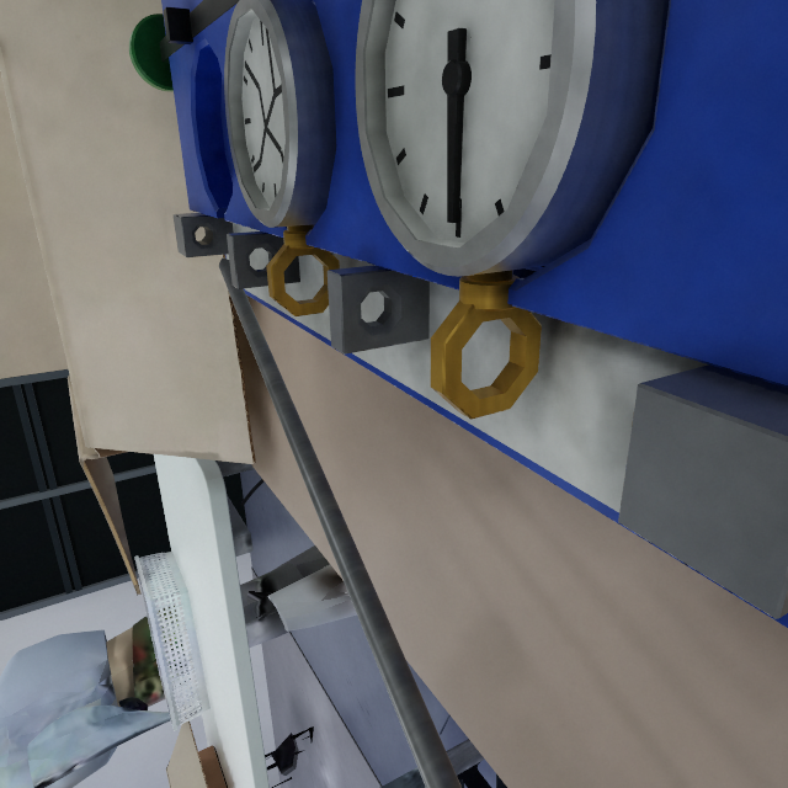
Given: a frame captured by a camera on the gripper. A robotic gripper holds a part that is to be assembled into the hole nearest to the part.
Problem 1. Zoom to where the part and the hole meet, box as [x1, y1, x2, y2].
[140, 200, 270, 330]
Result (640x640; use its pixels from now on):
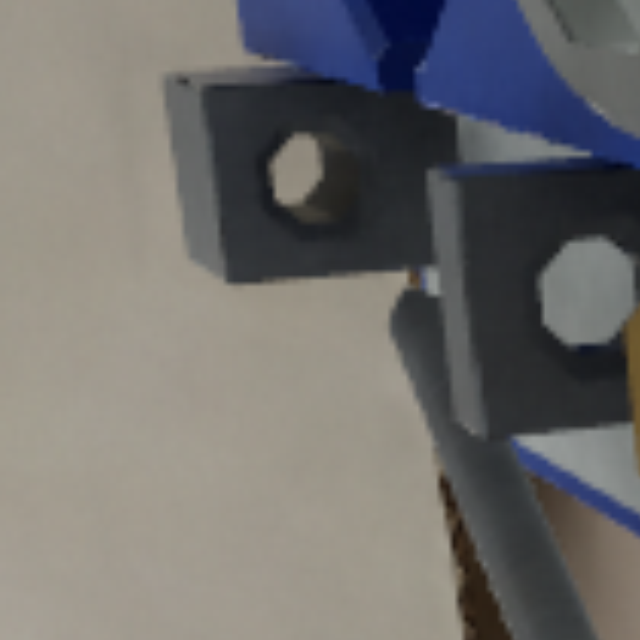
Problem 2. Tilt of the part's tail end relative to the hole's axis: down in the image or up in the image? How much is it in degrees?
down, 17 degrees
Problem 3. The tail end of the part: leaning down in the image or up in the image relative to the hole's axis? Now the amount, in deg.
down, 17 degrees
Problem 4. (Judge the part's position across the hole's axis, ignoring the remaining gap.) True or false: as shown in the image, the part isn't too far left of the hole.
True
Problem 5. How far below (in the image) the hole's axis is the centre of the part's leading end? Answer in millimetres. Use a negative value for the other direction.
+7.6
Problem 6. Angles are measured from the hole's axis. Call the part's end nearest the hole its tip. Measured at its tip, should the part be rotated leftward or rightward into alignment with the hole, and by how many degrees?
Leftward, 5°
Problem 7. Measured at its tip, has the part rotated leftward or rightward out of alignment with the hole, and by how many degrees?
Rightward, 5°
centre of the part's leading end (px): (411, 296)
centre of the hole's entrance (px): (320, 179)
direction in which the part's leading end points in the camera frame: [-0.38, -0.59, 0.71]
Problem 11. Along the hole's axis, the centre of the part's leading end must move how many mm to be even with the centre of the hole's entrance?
Unclear from nearly end-on: roughly 0 to 18 mm. A look from the side would settle it.
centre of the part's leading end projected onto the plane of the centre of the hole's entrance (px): (371, 276)
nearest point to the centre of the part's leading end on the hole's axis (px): (359, 196)
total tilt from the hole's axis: 18 degrees
